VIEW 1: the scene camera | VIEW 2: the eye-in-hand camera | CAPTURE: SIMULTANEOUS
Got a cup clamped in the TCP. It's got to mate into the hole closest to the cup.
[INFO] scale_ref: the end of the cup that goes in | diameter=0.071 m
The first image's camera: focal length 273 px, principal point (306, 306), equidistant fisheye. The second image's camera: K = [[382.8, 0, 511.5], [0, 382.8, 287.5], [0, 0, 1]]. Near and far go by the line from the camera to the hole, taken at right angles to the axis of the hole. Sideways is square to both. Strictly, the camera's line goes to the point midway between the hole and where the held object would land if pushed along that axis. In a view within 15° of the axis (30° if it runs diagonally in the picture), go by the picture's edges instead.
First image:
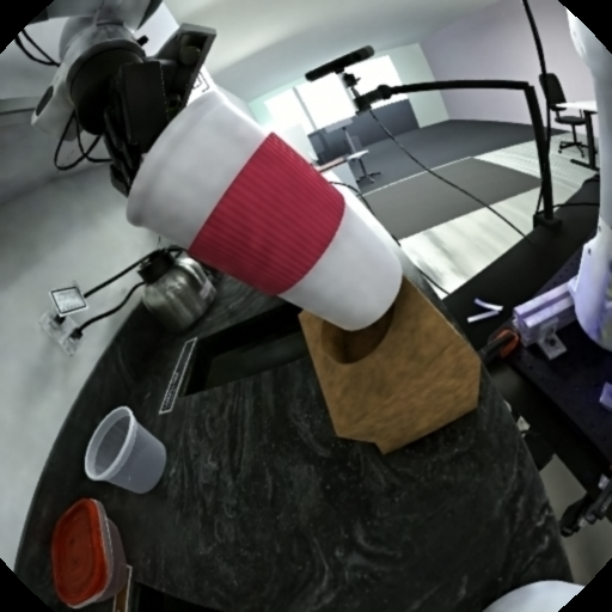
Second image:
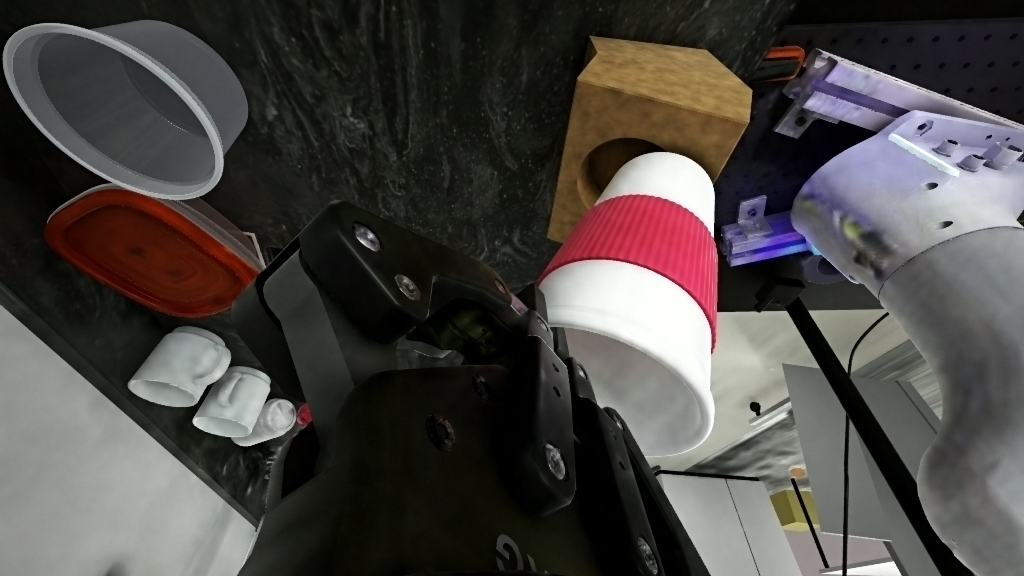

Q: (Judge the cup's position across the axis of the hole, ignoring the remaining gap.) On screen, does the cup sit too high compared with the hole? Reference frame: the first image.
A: Yes
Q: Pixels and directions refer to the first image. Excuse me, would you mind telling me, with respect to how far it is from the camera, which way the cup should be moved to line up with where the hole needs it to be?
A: Farther from the camera
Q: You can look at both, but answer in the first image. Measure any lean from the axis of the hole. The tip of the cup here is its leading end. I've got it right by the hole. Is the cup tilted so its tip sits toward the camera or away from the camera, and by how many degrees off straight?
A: Tip toward the camera, 3°
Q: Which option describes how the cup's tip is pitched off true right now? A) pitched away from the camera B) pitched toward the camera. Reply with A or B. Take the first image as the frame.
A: B
